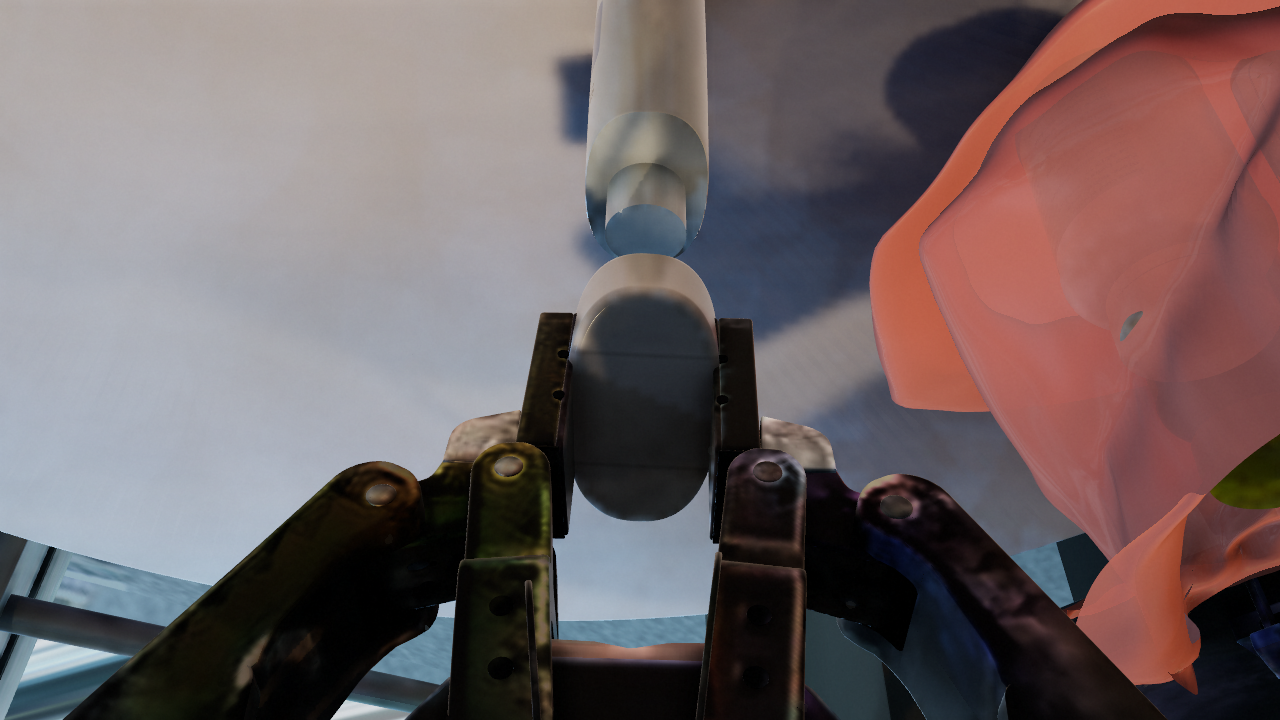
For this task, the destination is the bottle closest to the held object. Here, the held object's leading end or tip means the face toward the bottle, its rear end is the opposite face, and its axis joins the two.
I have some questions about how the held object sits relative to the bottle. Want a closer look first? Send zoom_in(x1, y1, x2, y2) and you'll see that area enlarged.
zoom_in(440, 170, 860, 590)
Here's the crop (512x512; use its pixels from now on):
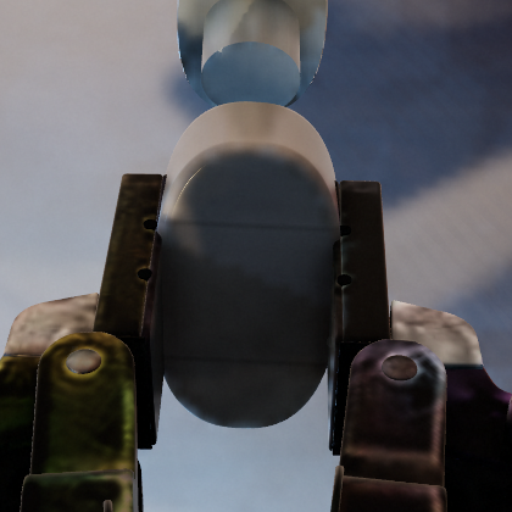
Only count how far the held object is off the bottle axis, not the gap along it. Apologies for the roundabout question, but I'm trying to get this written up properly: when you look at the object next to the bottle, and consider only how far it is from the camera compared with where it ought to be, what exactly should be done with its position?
Move it farther from the camera
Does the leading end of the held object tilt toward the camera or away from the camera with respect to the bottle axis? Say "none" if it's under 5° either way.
away
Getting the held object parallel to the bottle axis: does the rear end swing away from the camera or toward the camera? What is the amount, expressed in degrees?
away, 27°
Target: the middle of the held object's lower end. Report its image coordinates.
[247, 239]
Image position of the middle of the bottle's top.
[250, 79]
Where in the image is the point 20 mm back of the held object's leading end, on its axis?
[245, 293]
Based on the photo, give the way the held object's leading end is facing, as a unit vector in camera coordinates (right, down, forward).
[0.02, -0.38, 0.93]
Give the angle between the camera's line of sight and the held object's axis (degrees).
23°
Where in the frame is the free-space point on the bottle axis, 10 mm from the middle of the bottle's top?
[249, 118]
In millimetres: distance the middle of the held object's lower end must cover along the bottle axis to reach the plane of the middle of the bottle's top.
41 mm
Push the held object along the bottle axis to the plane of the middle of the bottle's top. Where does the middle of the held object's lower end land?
[253, 65]
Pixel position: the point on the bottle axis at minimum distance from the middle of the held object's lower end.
[244, 253]
